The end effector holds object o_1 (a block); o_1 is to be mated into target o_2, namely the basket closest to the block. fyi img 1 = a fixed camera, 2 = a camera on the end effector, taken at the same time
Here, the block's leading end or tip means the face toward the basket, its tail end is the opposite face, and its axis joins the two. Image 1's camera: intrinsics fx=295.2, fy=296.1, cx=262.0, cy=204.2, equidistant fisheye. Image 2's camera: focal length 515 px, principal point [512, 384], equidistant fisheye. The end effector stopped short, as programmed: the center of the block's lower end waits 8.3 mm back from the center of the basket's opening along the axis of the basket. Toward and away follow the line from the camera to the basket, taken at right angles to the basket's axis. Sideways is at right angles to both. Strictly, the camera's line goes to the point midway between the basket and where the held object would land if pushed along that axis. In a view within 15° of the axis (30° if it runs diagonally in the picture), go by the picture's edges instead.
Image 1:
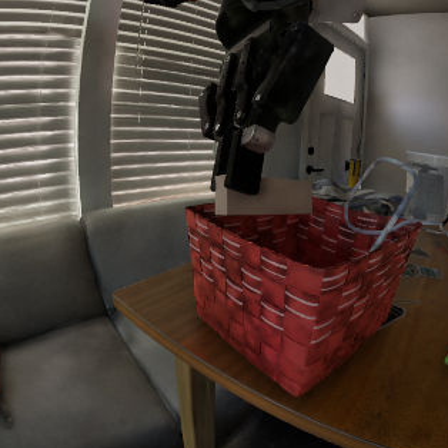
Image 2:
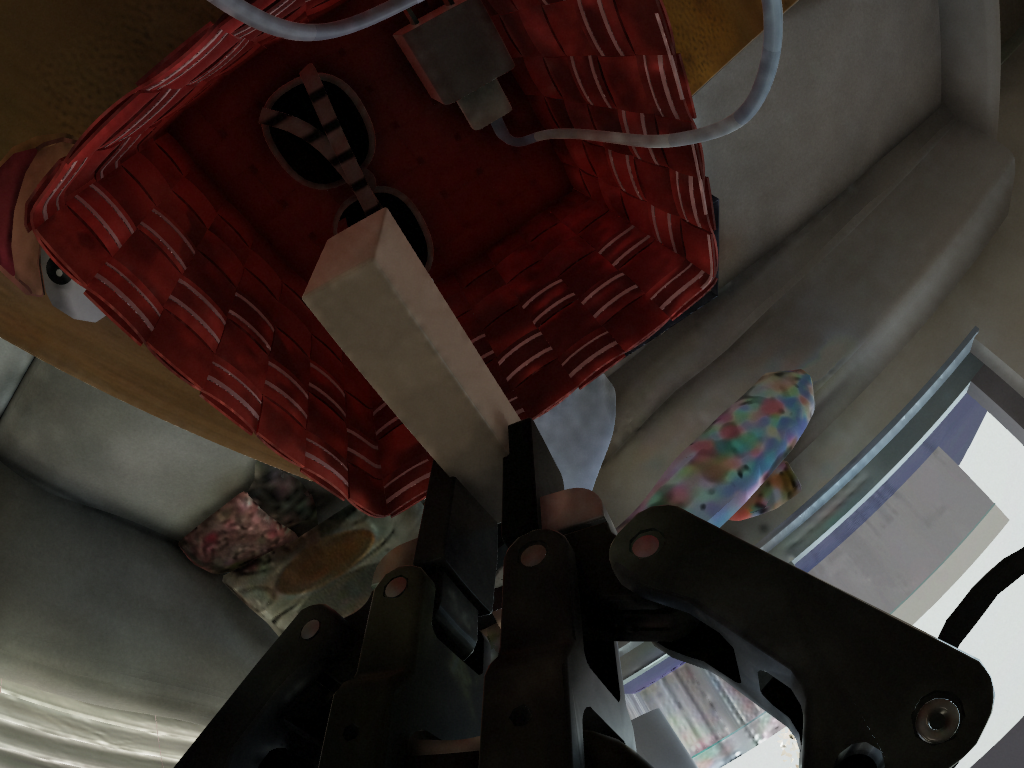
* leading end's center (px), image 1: [267, 214]
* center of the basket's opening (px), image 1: [305, 226]
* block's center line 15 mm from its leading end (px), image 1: [267, 192]
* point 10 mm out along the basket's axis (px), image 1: [307, 213]
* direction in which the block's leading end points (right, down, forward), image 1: [0.00, 1.00, -0.02]
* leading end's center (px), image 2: [442, 351]
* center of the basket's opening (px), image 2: [441, 229]
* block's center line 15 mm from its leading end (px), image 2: [443, 393]
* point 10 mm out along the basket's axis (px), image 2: [454, 246]
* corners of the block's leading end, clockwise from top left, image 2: [326, 239], [386, 205], [532, 436], [484, 455]
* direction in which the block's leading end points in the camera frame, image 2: [-0.12, -0.63, 0.76]
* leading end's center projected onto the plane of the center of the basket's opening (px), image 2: [433, 333]
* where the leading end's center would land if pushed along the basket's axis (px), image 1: [267, 226]
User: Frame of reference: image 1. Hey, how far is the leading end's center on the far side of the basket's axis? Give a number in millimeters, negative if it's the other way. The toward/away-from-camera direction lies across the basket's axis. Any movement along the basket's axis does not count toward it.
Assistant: -5
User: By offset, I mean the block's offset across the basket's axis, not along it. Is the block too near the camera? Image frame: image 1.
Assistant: Yes
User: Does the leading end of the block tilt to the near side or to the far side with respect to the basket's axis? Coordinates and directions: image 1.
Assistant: near side
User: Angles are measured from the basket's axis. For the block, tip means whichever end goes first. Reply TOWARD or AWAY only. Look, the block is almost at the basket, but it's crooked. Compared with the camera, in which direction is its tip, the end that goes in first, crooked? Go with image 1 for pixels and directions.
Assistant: TOWARD
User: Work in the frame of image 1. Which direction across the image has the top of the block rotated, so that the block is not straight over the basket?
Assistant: Left
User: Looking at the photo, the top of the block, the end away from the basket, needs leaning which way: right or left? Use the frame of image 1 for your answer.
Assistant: right
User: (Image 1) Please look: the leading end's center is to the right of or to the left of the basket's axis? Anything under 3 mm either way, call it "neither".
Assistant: left
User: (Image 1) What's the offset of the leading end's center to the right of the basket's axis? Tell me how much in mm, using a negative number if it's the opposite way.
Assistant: -27
